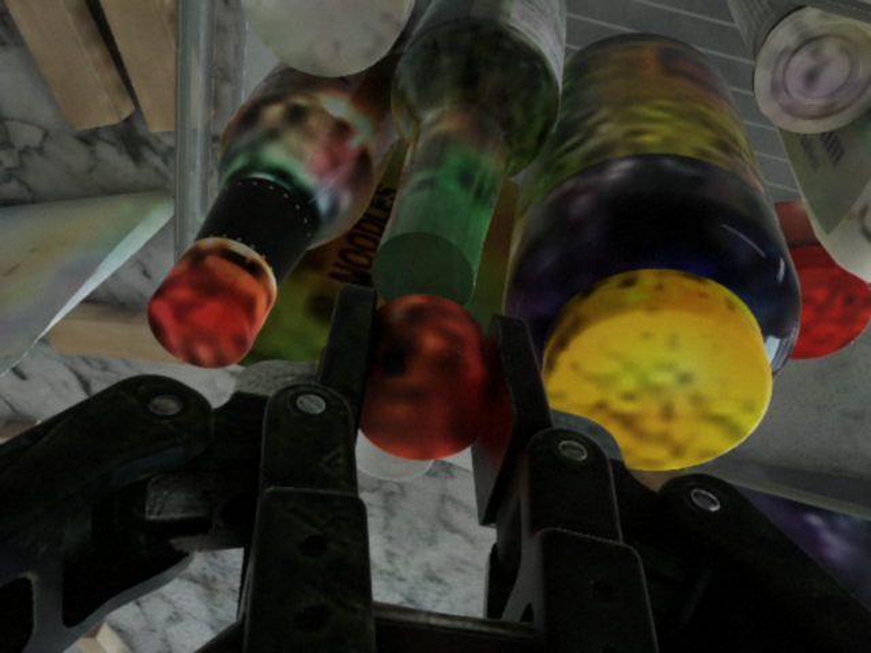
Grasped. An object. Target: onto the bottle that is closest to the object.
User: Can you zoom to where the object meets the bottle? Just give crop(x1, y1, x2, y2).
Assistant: crop(260, 170, 570, 480)
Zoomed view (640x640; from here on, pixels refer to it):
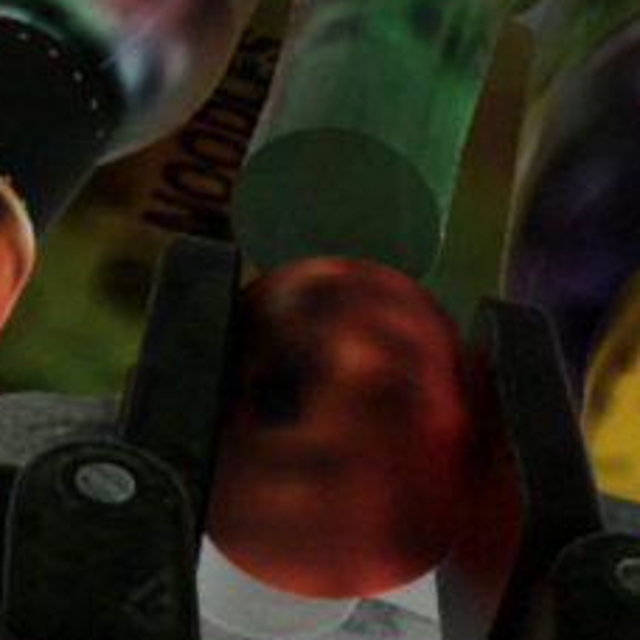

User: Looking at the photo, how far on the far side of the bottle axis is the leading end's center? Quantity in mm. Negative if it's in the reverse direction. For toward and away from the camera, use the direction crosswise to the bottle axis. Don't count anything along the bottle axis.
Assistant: 6

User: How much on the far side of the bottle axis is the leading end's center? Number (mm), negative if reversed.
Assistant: 6

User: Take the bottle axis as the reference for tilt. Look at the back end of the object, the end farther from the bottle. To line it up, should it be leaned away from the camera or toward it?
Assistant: Away

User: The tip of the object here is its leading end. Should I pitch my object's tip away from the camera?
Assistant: No.

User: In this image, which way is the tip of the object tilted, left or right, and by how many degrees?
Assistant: Left, 7 degrees

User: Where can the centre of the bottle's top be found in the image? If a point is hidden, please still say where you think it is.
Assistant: (336, 222)

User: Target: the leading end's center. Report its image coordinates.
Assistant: (335, 370)

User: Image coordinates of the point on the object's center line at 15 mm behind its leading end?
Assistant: (333, 470)

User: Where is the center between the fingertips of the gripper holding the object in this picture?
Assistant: (336, 356)

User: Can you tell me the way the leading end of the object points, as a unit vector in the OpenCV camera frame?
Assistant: [0.00, -0.54, 0.84]

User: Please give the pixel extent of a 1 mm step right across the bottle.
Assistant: 10.2

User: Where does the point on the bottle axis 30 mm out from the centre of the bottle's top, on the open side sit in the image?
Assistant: (277, 422)

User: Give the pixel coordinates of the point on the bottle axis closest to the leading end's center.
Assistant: (309, 314)

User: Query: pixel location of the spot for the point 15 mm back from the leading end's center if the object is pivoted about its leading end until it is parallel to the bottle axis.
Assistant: (307, 479)

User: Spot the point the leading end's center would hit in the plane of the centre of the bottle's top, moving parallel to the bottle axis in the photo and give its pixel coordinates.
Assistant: (360, 276)
